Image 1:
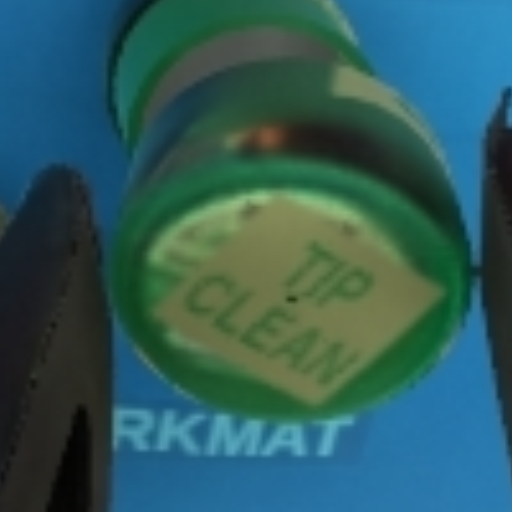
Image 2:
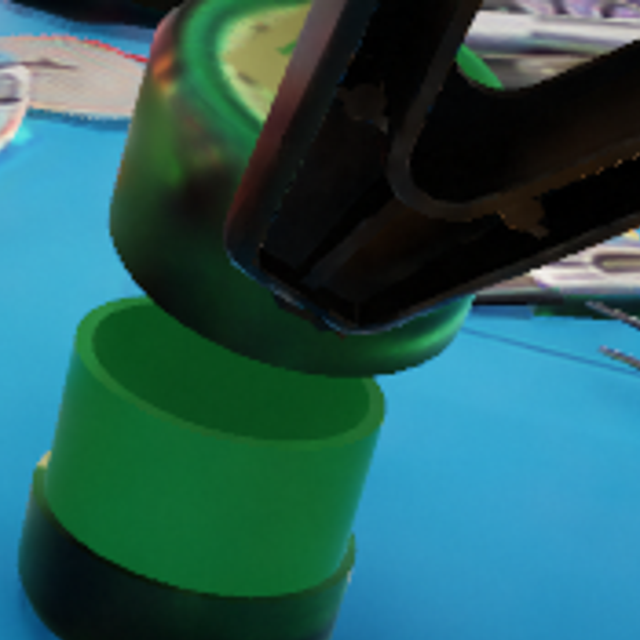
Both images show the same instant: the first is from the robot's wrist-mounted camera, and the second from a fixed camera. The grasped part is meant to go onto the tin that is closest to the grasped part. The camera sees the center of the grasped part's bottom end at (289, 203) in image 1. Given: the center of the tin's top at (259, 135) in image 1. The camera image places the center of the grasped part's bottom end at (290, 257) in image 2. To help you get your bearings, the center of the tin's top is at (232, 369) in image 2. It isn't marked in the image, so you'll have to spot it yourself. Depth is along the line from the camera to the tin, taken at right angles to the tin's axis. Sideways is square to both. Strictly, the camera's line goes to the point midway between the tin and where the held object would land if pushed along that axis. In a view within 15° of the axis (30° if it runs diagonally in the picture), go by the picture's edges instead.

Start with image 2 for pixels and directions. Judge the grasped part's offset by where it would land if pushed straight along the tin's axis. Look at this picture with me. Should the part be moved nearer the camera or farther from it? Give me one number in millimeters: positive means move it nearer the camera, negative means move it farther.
+1.3 mm
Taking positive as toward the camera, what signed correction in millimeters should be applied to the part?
+1.3 mm
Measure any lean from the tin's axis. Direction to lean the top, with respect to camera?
Away from the camera.
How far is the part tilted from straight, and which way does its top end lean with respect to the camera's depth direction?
11 degrees, top end toward the camera
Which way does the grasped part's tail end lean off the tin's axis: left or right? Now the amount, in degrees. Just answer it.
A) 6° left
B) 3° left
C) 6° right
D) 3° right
D
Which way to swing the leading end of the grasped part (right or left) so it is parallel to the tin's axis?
right
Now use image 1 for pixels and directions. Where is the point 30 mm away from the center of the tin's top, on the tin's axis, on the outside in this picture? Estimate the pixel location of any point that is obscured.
(334, 287)
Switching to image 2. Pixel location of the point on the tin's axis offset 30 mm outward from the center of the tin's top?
(320, 16)
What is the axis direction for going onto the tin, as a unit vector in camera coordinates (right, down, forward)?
[-0.27, 0.78, 0.57]
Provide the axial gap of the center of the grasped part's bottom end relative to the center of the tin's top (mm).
10.2 mm
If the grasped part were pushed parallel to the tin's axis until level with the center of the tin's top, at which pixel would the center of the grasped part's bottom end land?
(261, 370)
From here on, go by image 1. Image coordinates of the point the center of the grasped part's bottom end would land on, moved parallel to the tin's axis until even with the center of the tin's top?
(267, 157)
